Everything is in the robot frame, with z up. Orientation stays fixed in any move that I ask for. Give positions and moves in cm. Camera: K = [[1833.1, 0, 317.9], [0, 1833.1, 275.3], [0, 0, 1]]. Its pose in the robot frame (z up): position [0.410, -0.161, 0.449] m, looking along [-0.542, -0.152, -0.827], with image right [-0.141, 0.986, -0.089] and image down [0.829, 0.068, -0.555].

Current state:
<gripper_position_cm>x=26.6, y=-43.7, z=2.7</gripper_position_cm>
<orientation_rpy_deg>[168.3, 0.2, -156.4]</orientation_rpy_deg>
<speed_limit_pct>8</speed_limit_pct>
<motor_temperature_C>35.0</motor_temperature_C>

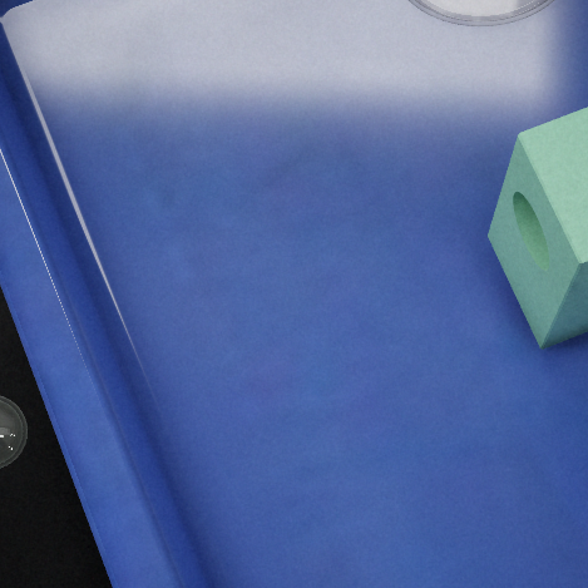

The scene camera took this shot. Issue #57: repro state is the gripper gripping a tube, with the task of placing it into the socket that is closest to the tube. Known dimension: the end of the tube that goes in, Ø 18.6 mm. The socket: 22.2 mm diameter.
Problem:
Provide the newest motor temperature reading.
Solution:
35.0 C
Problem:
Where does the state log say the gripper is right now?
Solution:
x=26.6, y=-43.7, z=2.7
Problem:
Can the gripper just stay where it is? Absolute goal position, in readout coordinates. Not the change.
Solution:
x=26.6, y=-43.7, z=2.7
